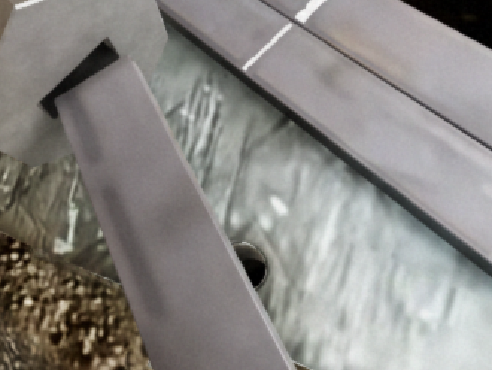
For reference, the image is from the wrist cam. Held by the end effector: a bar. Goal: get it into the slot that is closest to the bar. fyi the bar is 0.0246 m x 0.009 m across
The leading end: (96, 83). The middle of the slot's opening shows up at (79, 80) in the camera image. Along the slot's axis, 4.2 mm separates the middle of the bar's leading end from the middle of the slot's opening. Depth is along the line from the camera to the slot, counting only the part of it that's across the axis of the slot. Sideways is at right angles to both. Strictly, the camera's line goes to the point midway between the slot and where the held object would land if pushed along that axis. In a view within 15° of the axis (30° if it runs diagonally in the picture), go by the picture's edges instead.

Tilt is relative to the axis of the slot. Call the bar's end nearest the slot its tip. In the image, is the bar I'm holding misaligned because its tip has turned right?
Yes
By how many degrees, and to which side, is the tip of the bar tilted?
17° to the right
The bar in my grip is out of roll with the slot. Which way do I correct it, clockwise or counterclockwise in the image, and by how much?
Clockwise, by 3°.
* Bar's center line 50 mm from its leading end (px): (170, 250)
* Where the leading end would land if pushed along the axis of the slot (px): (87, 74)
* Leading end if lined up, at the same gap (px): (88, 89)
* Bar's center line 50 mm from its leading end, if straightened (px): (227, 214)
